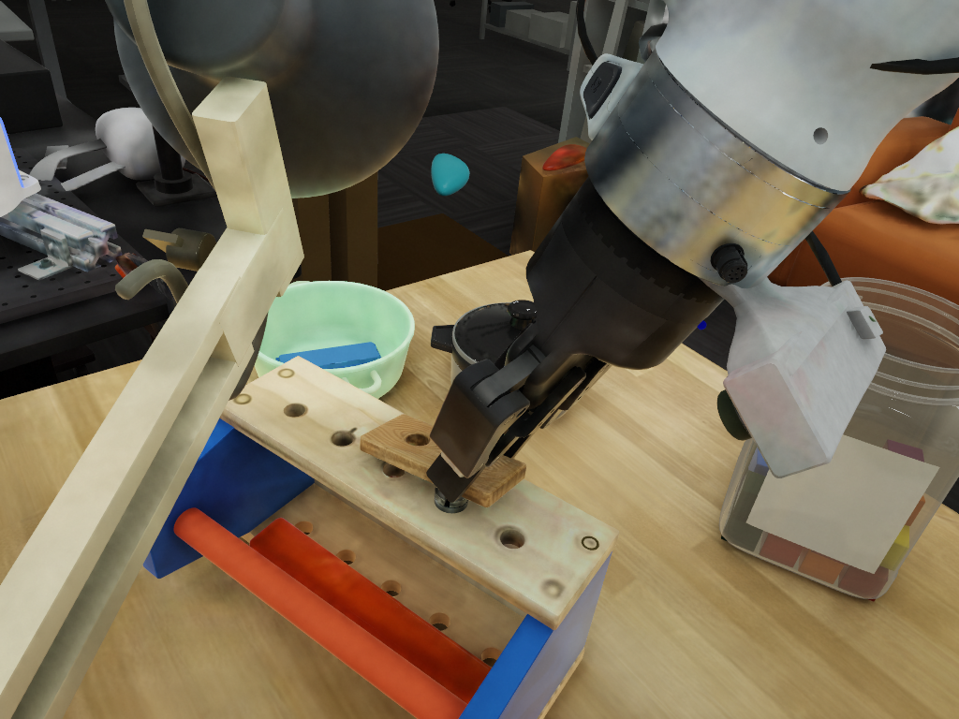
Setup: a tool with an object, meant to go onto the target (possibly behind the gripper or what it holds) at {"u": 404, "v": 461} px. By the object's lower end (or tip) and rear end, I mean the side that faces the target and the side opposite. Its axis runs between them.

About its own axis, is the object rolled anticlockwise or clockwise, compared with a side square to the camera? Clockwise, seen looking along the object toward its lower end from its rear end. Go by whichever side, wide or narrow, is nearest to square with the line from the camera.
Clockwise
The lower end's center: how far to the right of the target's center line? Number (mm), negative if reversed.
+21.0
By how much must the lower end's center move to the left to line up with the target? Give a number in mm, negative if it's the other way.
+21.0
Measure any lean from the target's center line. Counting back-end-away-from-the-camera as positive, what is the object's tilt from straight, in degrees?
12.2 degrees
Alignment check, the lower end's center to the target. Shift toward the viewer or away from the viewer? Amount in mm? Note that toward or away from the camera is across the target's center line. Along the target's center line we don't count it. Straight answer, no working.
Away, 11.1 mm
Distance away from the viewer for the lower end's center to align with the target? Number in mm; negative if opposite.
+11.1
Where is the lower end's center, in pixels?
(441, 463)
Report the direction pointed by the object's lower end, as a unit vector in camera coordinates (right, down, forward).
[-0.09, 0.92, 0.38]
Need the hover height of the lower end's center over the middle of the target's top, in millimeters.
10.0 mm
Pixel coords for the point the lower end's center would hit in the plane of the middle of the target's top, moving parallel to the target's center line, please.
(440, 476)
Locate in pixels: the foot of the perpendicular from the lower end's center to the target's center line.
(405, 448)
